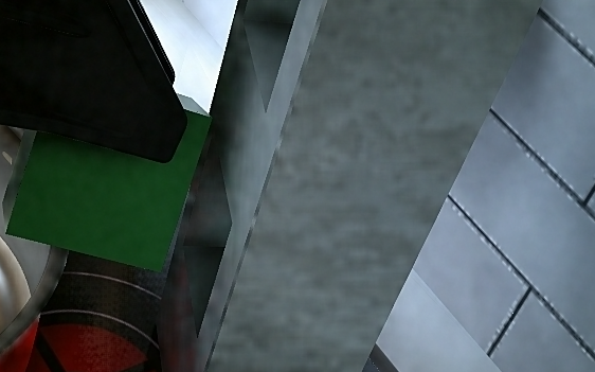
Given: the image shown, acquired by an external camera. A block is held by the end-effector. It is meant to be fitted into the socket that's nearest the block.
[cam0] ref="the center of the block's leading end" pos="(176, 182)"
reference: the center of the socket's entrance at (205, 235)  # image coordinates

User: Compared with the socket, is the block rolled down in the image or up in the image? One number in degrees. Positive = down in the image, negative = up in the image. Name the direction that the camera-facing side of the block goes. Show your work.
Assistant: Across its leading end, its midline runs from (152, 255) to (201, 107)
Matched to the socket, that would run from (149, 233) to (206, 126)
So it's rolled about 32° up in the image
Final answer: -32
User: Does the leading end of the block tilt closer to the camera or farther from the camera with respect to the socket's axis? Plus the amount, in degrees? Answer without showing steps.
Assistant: 3° farther
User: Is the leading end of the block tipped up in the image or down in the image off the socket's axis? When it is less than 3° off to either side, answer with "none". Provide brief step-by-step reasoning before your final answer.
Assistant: Leading end at (176, 182)
30 mm back along its center line: (56, 148)
If it were straight, that would be at (51, 177)
The difference has a component of 28.7 px up in the image
At about 4.26 px/mm, that's 28.7 / 4.26 = 6.7 mm
Its back end leans asin(6.7 / 30) = 13° that way, so its leading end points down in the image
Final answer: Down
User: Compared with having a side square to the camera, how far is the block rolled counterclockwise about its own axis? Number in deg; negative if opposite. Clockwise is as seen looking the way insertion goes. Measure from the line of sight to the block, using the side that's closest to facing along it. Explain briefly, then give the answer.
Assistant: Across its leading end, its midline runs from (152, 255) to (201, 107)
Square to the camera, that would run from (155, 258) to (198, 106)
So it's rolled about 11° clockwise
Final answer: -11
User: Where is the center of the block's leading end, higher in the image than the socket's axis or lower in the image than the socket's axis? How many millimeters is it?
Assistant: 12.9 mm higher
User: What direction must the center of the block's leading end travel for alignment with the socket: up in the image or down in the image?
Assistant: Down
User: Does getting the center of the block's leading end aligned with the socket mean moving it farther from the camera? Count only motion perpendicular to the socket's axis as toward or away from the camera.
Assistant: Yes
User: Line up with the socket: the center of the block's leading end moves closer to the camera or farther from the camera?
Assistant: Farther
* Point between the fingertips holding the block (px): (172, 113)
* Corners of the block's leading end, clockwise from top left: (191, 97), (212, 117), (160, 272), (144, 240)
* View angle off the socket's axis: 77°
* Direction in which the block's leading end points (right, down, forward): [0.90, 0.26, 0.36]
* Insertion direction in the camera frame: [0.94, 0.03, 0.33]
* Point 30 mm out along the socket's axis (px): (83, 232)
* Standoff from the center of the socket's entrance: 8.3 mm
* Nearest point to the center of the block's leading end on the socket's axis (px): (172, 234)
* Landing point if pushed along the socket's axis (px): (209, 183)
